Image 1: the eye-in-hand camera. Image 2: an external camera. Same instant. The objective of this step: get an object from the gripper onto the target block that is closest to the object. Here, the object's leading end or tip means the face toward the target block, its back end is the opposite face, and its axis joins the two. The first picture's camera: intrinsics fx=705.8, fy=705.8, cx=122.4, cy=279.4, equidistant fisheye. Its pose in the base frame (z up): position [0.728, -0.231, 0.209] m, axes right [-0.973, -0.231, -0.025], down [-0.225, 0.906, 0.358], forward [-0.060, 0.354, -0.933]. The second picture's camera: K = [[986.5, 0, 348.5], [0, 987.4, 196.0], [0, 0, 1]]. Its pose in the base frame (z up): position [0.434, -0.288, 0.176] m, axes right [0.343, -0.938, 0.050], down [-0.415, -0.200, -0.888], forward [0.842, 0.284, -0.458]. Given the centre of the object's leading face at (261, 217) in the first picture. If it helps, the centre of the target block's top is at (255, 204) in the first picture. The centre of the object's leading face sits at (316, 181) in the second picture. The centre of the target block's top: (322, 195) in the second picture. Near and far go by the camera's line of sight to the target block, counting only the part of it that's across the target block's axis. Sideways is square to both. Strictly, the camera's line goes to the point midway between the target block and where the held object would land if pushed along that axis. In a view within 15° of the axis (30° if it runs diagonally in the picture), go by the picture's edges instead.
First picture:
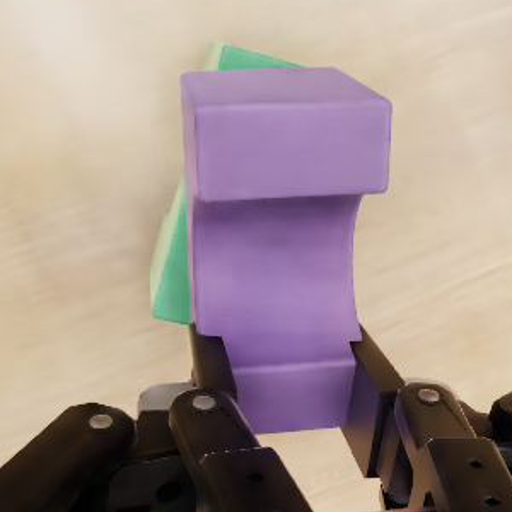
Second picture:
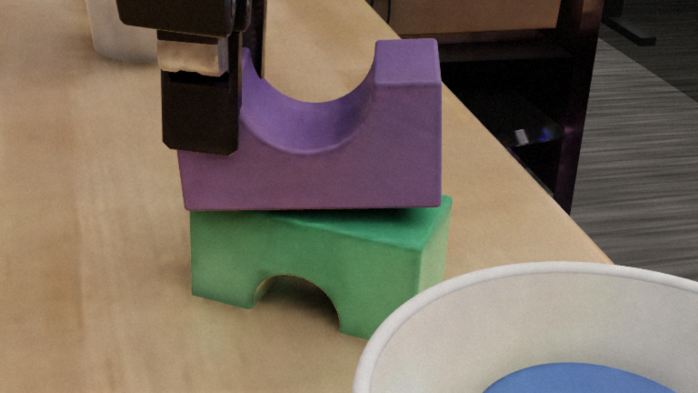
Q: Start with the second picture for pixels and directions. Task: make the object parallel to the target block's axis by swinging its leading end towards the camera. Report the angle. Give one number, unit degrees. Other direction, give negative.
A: 0
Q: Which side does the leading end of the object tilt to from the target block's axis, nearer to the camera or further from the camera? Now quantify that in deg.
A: 0°
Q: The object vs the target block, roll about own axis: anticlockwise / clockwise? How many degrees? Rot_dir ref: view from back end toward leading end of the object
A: anticlockwise, 17°
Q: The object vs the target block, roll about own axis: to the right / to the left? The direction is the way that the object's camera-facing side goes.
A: right
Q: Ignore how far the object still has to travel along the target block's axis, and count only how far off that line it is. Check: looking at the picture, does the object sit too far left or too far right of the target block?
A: Too far left
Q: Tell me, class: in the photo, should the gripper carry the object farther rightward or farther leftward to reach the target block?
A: It should carry it farther rightward.
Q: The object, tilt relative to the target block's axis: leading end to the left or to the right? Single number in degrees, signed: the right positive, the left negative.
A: 5
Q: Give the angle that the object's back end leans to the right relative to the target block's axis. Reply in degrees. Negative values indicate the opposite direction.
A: -5
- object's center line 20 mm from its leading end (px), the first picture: (276, 249)
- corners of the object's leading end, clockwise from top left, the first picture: (179, 71), (337, 65), (325, 341), (190, 351)
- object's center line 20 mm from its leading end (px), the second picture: (312, 121)
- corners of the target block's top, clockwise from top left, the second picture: (186, 196), (239, 150), (454, 194), (421, 248)
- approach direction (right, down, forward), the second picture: [-0.05, 0.89, 0.46]
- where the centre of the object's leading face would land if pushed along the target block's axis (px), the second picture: (315, 195)
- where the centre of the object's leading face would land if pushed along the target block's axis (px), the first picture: (258, 212)
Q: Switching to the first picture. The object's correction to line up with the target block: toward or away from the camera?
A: Toward
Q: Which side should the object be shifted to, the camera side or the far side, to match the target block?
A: The camera side, 2 mm.
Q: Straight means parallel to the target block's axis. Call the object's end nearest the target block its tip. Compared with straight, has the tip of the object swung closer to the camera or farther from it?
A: closer
